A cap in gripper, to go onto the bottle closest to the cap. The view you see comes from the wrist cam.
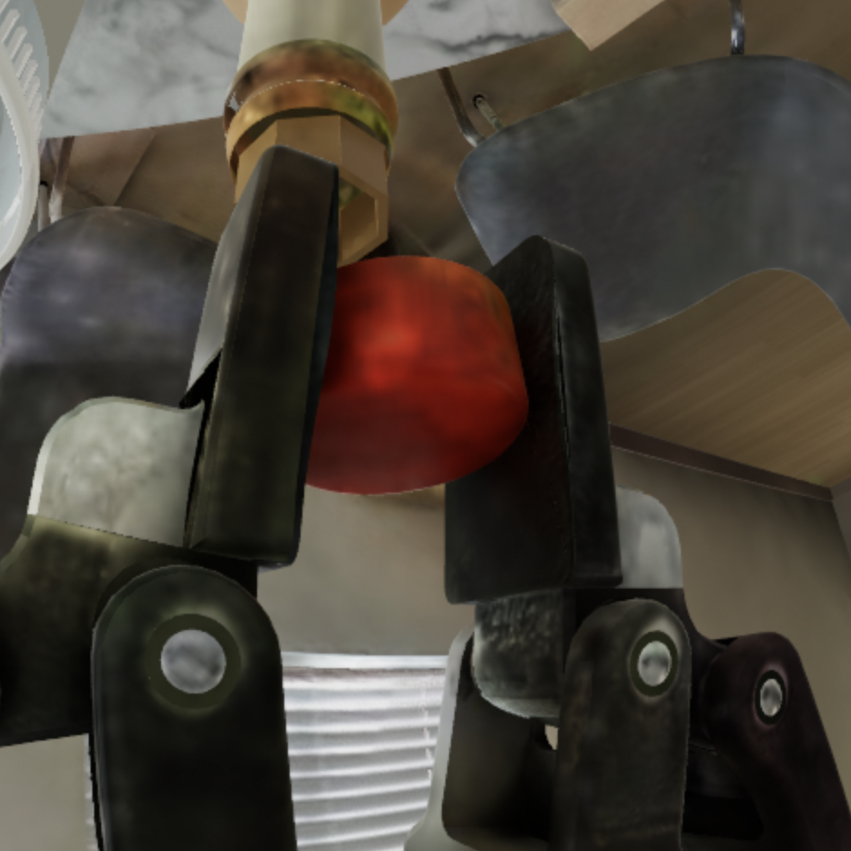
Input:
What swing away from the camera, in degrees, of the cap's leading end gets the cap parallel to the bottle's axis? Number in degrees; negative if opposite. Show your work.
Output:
If it were straight, the cap would be seen about 57° from end-on
It's seen about 50° from end-on
Its rear end leans 57 - 50 = 7° towards the camera, so its leading end points away from the camera
=> -7

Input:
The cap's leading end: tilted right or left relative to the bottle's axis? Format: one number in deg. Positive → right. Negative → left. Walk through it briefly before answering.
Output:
Leading end at (389, 336)
10 mm back along its center line: (400, 414)
If it were straight, that would be at (397, 420)
The difference has a component of 3.3 px right
At about 10.2 px/mm, that's 3.3 / 10.2 = 0.3 mm
Its rear end leans asin(0.3 / 10) = 2° that way, so its leading end points left
=> -2

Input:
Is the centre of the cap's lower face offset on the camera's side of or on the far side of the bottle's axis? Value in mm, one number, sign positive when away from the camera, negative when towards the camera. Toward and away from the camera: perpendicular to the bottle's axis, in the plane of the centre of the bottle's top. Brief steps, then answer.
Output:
Leading end at (389, 336), bottle at (313, 222)
Gap along the axis ≈ 21.4 mm
Pushed straight on, it lands at (377, 192)
Its miss has a component of 27.2 px towards the camera
Scale that way ≈ 5.39 px/mm
Offset = 27.2 / 5.39 = 5.0 mm
=> -5.0

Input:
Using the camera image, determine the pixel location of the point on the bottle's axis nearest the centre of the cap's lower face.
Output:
(314, 364)
